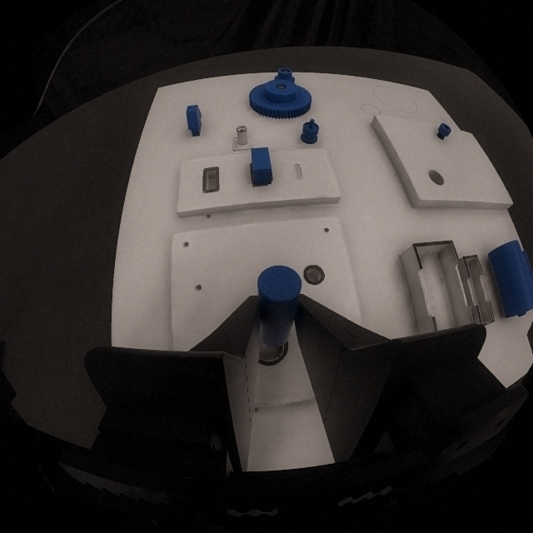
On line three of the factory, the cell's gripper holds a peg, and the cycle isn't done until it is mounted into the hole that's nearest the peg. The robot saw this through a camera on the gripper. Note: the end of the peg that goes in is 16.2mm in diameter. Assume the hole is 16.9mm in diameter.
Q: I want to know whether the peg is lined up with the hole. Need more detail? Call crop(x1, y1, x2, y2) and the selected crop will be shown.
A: crop(210, 270, 340, 400)
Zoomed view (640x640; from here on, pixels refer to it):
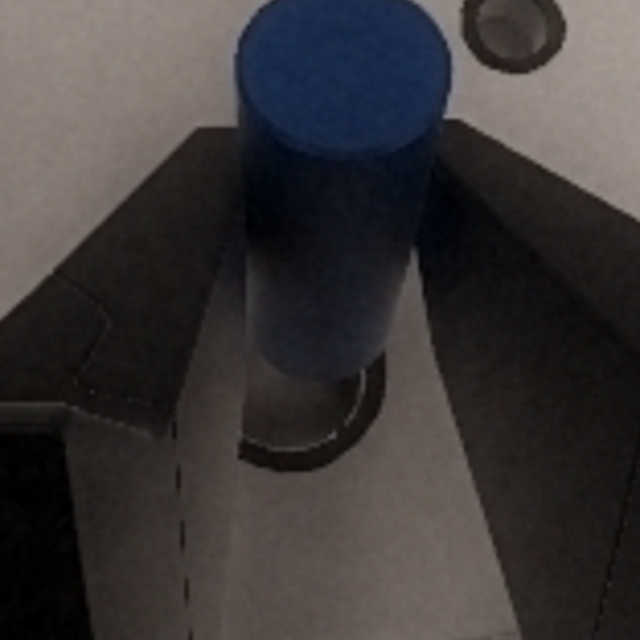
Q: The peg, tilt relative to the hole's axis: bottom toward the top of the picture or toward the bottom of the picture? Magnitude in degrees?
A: Down, 17.1°
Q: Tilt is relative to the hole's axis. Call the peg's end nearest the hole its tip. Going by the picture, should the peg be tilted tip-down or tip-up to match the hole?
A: tip-up
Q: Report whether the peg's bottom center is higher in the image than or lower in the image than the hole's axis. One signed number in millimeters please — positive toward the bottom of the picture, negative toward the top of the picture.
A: -6.6
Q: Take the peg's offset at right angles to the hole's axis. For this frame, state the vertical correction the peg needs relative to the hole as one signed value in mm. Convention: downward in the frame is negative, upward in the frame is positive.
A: -6.6 mm
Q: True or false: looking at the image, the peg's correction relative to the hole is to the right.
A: False
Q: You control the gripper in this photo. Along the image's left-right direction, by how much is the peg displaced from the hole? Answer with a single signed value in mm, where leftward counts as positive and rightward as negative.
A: -3.3 mm
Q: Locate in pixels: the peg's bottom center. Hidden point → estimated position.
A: [319, 313]
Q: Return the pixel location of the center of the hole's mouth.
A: [289, 375]
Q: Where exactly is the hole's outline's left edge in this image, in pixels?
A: [211, 374]
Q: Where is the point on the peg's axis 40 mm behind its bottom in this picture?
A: [336, 126]
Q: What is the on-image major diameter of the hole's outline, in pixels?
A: 154 px
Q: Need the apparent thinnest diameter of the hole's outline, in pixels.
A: 149 px
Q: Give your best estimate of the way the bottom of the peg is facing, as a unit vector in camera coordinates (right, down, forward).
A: [-0.01, 0.60, 0.80]
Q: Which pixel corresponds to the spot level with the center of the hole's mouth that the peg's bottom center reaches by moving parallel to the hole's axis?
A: [317, 317]
